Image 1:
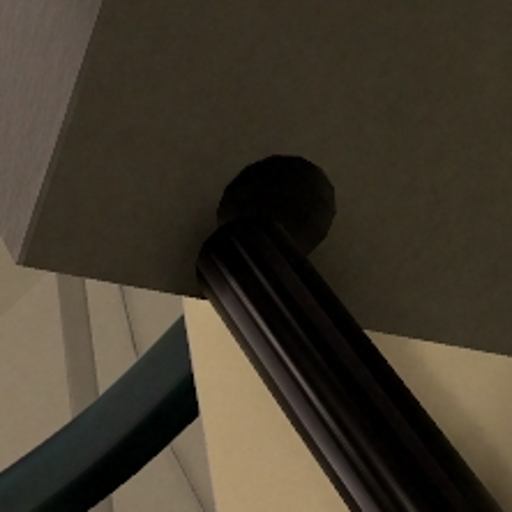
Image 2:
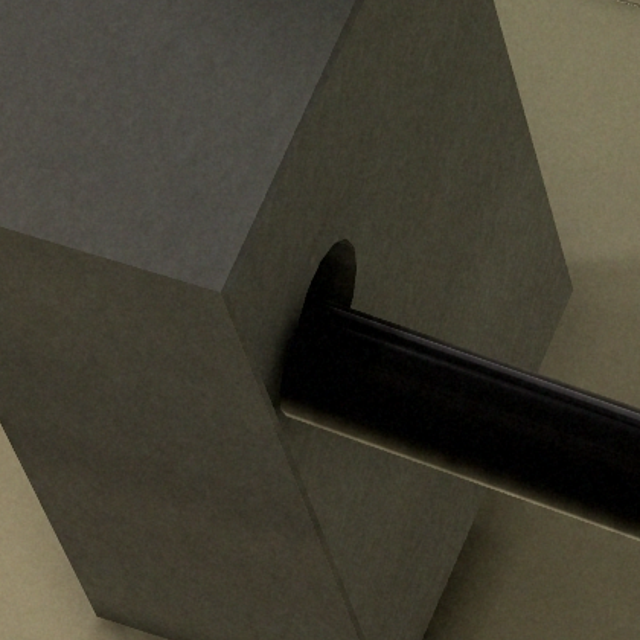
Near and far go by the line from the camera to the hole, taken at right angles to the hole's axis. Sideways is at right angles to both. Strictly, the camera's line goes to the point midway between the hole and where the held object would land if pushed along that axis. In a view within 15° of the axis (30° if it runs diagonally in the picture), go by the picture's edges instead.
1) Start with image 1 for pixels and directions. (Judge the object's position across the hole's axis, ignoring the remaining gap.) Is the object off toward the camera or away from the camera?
away from the camera
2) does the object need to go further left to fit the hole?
no
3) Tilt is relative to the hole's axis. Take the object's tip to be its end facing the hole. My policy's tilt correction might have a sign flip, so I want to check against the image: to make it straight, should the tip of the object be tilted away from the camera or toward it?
The tip should be tilted away from the camera.
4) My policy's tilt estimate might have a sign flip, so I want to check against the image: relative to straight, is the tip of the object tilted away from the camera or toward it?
The tip is tilted toward the camera.
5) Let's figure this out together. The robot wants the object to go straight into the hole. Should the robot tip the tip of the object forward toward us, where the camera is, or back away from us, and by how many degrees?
Back away from us, 3 degrees.
